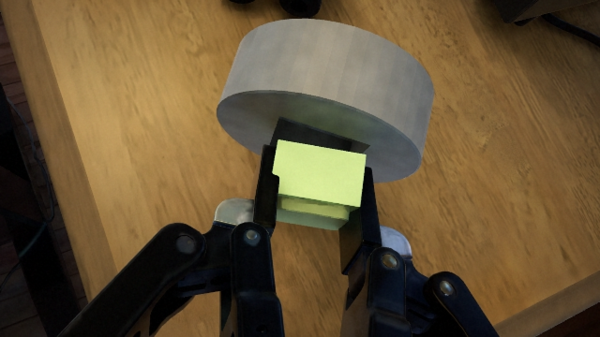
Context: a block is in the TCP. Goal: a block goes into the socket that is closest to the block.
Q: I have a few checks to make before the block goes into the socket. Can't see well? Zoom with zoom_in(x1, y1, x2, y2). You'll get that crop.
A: zoom_in(240, 0, 440, 200)
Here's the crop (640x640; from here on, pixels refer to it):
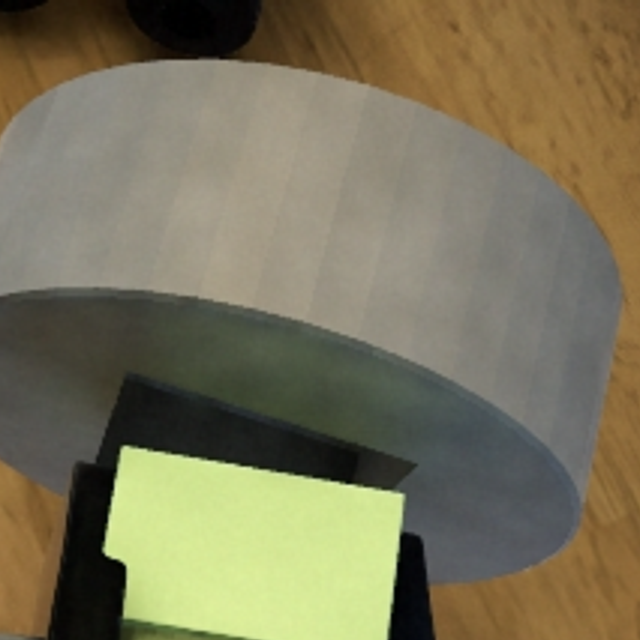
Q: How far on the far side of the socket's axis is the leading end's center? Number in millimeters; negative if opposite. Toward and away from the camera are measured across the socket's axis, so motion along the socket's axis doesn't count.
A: -14
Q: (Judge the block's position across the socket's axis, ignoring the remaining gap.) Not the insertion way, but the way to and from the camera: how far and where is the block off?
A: 14 mm too close to the camera
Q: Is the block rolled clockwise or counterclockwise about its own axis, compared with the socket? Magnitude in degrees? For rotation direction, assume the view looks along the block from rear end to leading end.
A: counterclockwise, 5 deg
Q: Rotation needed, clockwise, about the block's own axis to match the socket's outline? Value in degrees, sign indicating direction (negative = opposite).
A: 5
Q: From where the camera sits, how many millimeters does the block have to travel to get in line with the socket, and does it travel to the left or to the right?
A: 2 mm, to the left
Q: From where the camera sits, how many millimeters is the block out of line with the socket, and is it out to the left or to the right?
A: 2 mm, to the right
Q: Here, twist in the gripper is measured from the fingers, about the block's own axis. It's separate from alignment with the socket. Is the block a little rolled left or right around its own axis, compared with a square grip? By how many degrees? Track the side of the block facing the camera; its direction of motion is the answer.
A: left, 8 deg
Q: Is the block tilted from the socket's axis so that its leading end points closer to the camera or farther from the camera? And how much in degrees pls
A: closer, 1 deg
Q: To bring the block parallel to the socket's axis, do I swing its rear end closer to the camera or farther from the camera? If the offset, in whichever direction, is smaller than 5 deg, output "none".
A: none
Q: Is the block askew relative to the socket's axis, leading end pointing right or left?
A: left
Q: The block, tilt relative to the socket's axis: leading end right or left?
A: left
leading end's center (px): (247, 510)
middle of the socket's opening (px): (242, 465)
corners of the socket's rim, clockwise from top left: (126, 370), (419, 464), (337, 542), (93, 465)
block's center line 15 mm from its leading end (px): (229, 630)
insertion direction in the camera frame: [0.26, -0.92, 0.30]
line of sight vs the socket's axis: 69 deg
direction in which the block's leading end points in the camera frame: [0.15, -0.95, 0.28]
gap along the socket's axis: 11 mm
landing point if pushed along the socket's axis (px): (269, 431)
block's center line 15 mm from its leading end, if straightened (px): (216, 627)
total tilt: 6 deg
